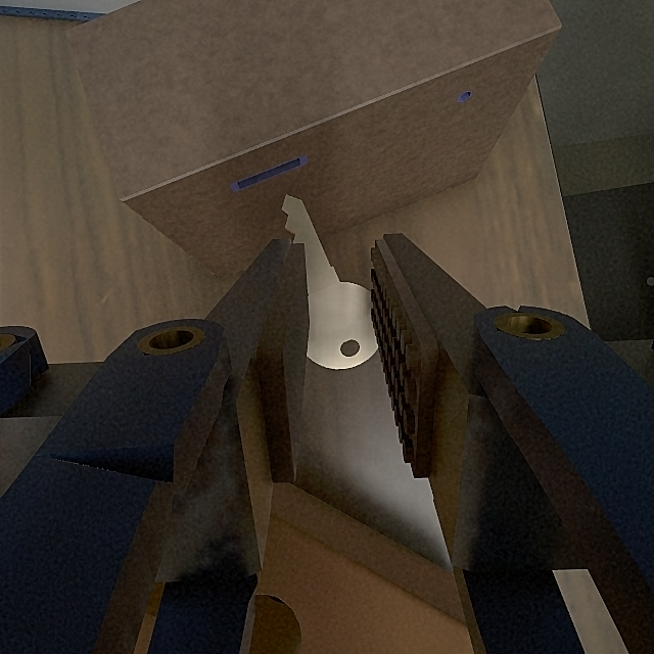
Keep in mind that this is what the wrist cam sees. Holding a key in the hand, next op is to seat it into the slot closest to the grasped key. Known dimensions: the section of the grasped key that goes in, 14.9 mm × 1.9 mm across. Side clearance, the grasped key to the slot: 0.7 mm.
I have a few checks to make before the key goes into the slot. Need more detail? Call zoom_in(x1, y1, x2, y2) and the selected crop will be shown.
zoom_in(200, 120, 510, 430)
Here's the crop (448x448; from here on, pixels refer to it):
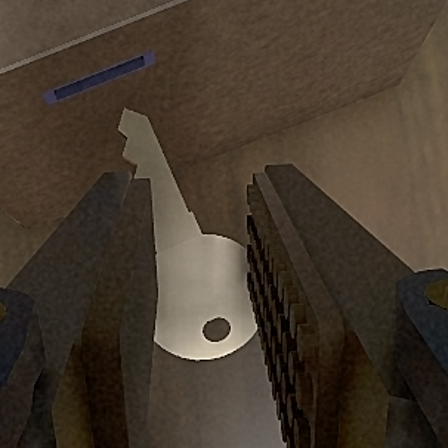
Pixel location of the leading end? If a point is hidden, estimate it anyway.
(125, 109)
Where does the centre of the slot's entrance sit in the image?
(99, 78)
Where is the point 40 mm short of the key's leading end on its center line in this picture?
(213, 324)
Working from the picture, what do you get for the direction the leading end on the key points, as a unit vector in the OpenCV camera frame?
[-0.37, -0.93, 0.06]
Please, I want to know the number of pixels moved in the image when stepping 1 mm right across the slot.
5.9
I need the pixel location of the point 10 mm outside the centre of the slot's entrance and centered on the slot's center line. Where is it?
(119, 130)
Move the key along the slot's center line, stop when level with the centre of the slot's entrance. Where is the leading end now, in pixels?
(114, 81)
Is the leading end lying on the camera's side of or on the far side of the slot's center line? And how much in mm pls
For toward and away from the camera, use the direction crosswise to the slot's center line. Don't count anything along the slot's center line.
Far side, 3 mm
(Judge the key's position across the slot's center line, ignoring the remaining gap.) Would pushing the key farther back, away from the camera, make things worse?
Yes
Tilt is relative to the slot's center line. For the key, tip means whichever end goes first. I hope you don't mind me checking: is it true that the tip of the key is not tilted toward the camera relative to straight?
No
